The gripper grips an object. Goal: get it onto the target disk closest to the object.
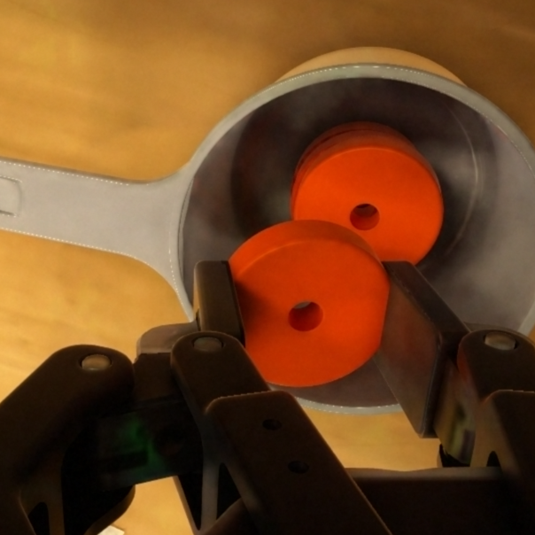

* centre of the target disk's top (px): [366, 216]
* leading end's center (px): [299, 294]
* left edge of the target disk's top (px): [293, 209]
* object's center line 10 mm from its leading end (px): [307, 317]
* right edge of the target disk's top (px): [442, 224]
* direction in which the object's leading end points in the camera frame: [0.00, -0.52, 0.85]
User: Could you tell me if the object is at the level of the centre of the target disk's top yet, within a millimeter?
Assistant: no
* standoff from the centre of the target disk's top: 38.1 mm
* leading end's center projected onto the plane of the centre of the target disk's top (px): [312, 230]
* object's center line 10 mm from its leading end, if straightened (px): [294, 315]
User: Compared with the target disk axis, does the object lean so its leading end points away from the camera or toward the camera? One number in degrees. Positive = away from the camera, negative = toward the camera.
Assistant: -2
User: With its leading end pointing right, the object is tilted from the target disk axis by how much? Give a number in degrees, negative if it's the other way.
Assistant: -15
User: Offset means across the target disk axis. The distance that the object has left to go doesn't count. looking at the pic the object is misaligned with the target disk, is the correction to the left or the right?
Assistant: to the right
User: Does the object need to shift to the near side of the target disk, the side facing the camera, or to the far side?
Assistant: near
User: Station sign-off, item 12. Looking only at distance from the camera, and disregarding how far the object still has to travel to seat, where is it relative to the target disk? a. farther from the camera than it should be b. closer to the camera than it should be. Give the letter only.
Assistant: a
